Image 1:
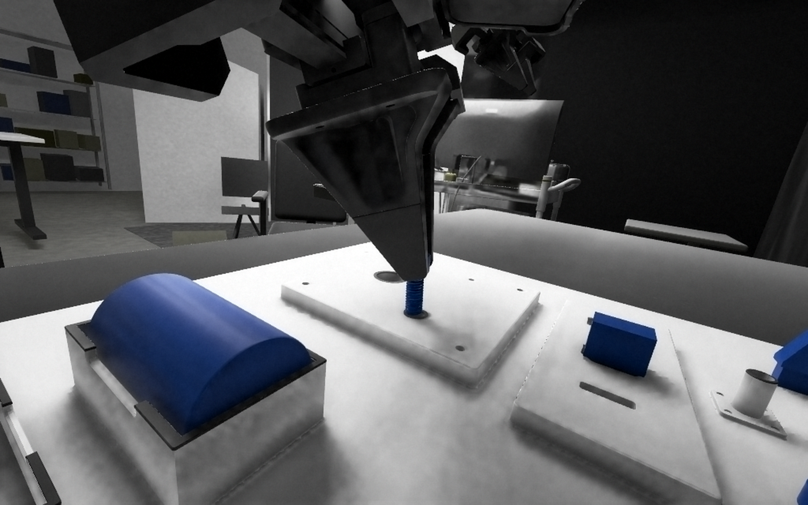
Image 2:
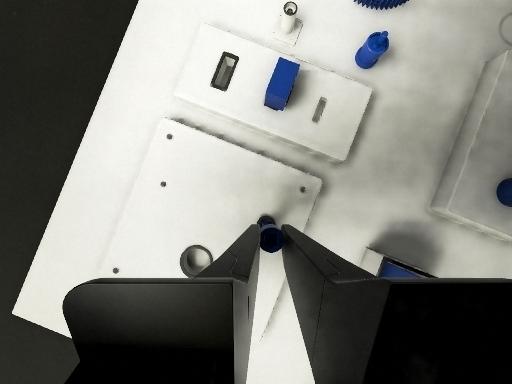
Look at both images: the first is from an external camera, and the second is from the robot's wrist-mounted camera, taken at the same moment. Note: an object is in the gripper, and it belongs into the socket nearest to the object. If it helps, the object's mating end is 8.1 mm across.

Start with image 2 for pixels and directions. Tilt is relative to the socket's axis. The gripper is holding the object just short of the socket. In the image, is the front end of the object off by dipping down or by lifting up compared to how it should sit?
up
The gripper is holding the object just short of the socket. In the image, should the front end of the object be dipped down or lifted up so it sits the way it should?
down
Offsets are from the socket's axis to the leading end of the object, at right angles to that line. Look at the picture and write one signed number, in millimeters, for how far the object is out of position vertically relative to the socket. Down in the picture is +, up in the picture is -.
+1 mm
